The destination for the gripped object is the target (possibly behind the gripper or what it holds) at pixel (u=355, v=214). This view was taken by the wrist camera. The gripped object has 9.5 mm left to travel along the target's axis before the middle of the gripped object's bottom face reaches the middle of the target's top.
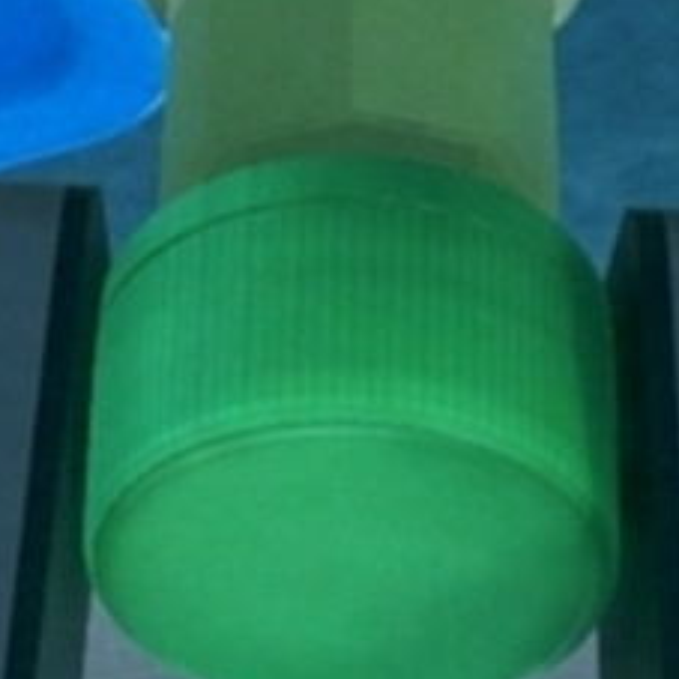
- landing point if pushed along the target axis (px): (353, 192)
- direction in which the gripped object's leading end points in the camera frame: [0.09, -0.70, 0.71]
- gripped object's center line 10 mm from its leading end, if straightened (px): (350, 486)
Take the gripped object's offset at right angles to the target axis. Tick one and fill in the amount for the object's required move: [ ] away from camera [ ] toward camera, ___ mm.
Away from camera, 2.9 mm
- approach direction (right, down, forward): [0.06, -0.86, 0.50]
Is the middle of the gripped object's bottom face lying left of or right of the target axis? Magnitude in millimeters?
0.1 mm left
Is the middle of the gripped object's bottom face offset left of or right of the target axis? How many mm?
0.1 mm left
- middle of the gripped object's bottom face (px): (352, 330)
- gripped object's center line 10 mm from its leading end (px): (349, 463)
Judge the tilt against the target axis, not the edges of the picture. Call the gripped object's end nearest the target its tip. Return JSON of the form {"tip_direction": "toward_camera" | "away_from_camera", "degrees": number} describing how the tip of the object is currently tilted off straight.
{"tip_direction": "away_from_camera", "degrees": 15}
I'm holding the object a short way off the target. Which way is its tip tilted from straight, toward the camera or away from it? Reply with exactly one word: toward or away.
away
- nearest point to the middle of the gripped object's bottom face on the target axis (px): (353, 350)
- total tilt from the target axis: 15 degrees
